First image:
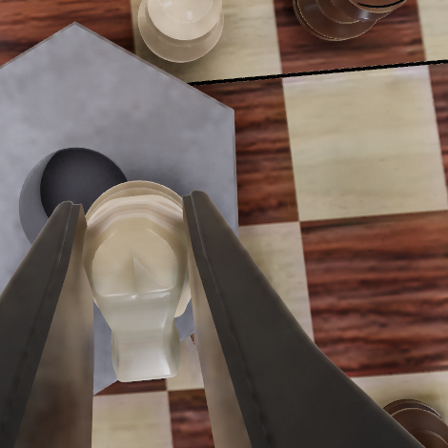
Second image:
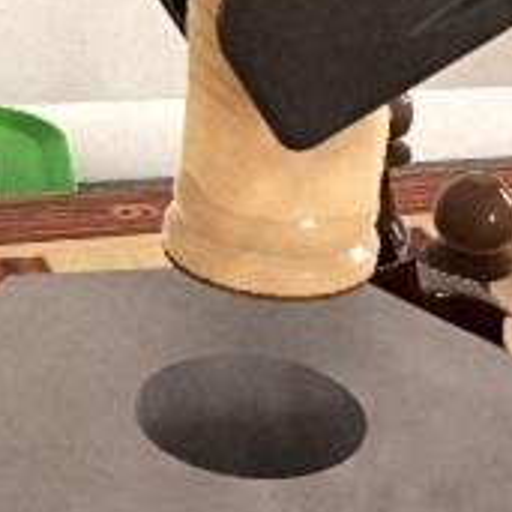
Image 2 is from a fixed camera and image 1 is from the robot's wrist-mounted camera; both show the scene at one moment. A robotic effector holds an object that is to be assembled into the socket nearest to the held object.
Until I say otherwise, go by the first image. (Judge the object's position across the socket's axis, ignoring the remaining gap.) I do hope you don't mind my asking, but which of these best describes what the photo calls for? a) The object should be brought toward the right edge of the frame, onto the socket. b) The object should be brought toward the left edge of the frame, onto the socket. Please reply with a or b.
b
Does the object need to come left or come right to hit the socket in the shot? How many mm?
Left, 11 mm
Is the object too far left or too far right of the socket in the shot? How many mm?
Right, 11 mm
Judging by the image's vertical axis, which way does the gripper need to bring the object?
Up
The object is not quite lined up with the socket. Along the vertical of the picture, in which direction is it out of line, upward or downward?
Downward
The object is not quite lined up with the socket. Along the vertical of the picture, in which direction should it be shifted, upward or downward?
Upward
